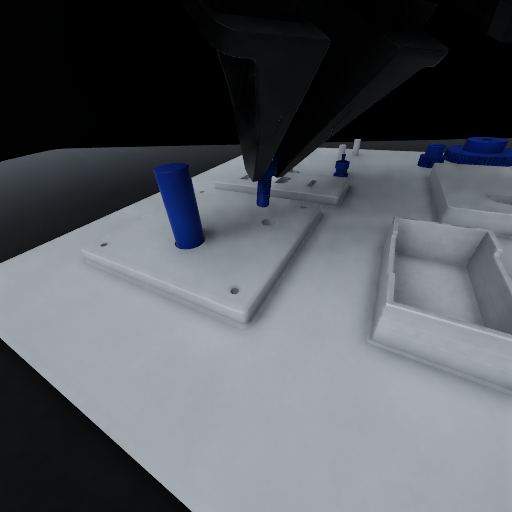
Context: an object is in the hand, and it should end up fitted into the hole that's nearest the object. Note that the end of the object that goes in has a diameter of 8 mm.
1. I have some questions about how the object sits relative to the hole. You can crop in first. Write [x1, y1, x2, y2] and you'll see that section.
[210, 160, 310, 260]
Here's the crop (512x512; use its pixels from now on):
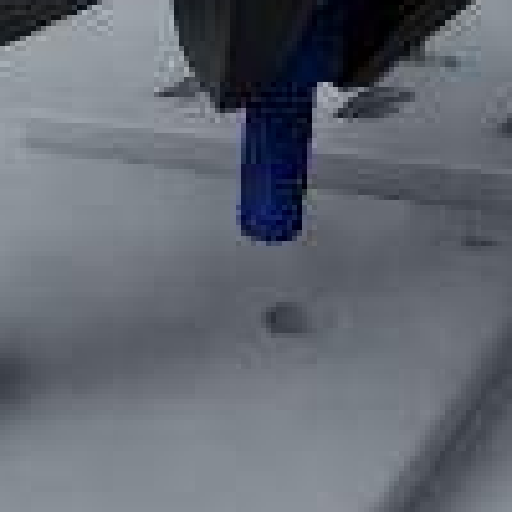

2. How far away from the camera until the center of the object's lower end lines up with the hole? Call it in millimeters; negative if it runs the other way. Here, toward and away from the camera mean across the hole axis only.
-5

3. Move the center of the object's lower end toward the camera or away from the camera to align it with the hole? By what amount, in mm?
5 mm toward

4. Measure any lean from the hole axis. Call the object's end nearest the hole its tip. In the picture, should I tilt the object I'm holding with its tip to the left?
No

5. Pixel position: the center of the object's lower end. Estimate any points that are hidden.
[269, 225]

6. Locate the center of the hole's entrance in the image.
[301, 317]

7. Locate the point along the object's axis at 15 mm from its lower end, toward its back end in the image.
[279, 109]

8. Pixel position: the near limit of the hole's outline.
[302, 334]

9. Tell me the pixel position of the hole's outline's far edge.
[300, 300]

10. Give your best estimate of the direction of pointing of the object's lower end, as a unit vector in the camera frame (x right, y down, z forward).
[-0.06, 0.73, 0.68]

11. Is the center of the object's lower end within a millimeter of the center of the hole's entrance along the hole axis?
no

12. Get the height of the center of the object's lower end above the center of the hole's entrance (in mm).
10

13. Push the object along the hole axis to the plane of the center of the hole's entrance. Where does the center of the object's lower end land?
[272, 299]

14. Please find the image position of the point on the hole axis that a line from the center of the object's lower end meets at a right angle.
[299, 241]
